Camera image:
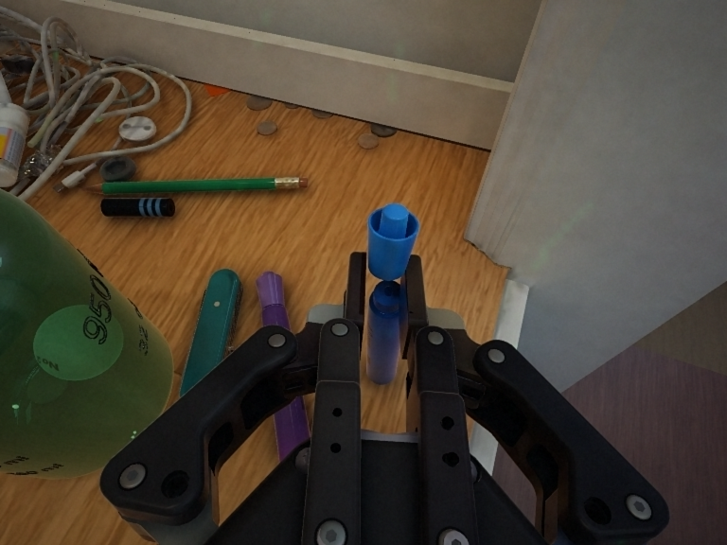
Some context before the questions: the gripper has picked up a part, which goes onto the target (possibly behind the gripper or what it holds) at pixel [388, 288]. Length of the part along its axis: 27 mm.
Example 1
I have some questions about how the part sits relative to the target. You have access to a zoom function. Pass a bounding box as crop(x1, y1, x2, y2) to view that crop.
crop(340, 190, 470, 320)
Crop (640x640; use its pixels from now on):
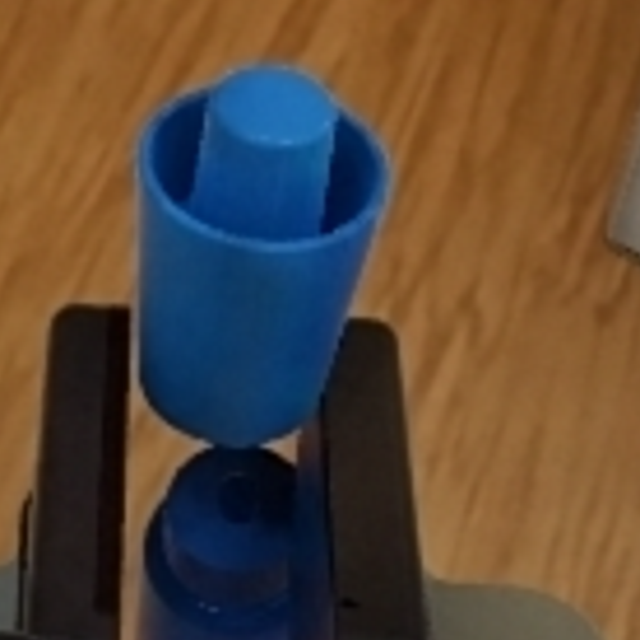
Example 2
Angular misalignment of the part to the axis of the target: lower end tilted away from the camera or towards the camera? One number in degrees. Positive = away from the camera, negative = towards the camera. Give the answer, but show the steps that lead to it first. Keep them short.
Lower end at [229, 379]
20 mm back along its center line: [260, 184]
If it were straight, that would be at [241, 224]
The difference has a component of 45.0 px away from the camera
At about 11.48 px/mm, that's 45.0 / 11.48 = 3.9 mm
Its top leans asin(3.9 / 20) = 11° that way, so its lower end points towards the camera
=> -11
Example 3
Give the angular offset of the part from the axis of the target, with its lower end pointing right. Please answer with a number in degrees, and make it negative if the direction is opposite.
-3
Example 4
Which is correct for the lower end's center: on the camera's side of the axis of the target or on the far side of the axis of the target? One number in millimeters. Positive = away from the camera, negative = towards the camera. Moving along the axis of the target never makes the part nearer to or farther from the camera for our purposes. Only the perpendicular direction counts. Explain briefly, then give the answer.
Lower end at [229, 379], target at [240, 485]
Gap along the axis ≈ 13.0 mm
Pushed straight on, it lands at [222, 463]
Its miss has a component of 20.2 px away from the camera
Scale that way ≈ 10.52 px/mm
Offset = 20.2 / 10.52 = 1.9 mm
=> +1.9
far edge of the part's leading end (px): [234, 313]
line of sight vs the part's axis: 44 deg
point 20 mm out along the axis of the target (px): [253, 352]
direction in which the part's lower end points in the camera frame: [-0.07, 0.67, 0.73]
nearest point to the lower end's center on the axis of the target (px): [248, 402]
